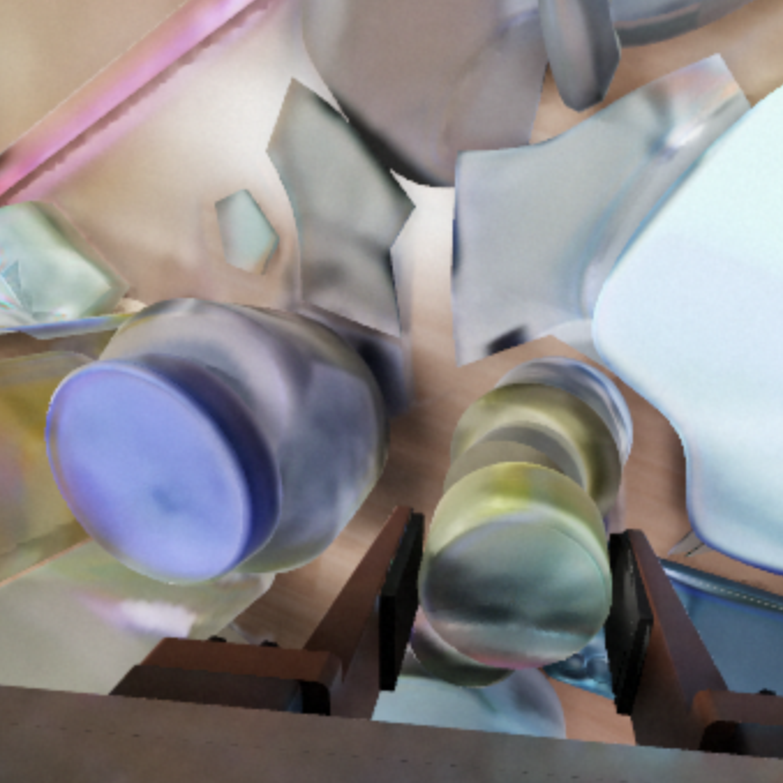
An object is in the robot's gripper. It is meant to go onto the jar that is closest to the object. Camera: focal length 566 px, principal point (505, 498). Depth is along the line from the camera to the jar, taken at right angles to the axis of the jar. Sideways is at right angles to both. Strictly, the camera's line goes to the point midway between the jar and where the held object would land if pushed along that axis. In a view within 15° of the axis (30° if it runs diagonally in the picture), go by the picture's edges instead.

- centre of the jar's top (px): (507, 506)
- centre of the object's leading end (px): (517, 544)
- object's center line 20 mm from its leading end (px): (515, 592)
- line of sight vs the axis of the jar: 28°
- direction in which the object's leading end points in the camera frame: [0.05, -0.49, 0.87]
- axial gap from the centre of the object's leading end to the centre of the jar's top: 7.8 mm
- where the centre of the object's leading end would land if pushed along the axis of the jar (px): (524, 531)
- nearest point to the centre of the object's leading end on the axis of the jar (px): (500, 518)
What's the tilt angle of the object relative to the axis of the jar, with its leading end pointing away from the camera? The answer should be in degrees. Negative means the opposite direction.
0
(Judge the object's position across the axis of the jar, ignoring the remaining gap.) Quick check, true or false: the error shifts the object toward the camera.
False
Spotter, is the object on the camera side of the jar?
No
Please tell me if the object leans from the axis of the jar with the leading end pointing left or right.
left
